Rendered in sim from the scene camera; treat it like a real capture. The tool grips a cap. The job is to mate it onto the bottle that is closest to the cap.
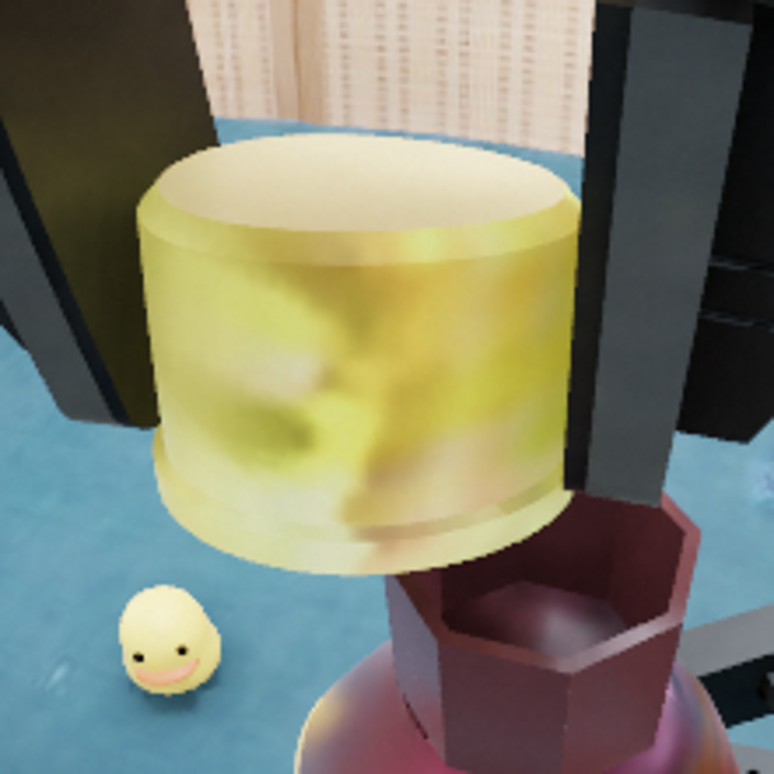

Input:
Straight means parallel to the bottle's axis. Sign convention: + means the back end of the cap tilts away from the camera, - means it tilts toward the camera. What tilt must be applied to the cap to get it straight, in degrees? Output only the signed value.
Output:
-12
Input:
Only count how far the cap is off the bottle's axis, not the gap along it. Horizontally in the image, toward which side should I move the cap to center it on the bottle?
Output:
The right.
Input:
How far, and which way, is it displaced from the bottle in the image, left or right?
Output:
14.5 mm left
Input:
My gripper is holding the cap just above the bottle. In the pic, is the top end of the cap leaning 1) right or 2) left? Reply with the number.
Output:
1
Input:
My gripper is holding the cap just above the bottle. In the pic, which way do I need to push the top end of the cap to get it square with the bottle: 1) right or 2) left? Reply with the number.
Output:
2
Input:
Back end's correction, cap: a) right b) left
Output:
b
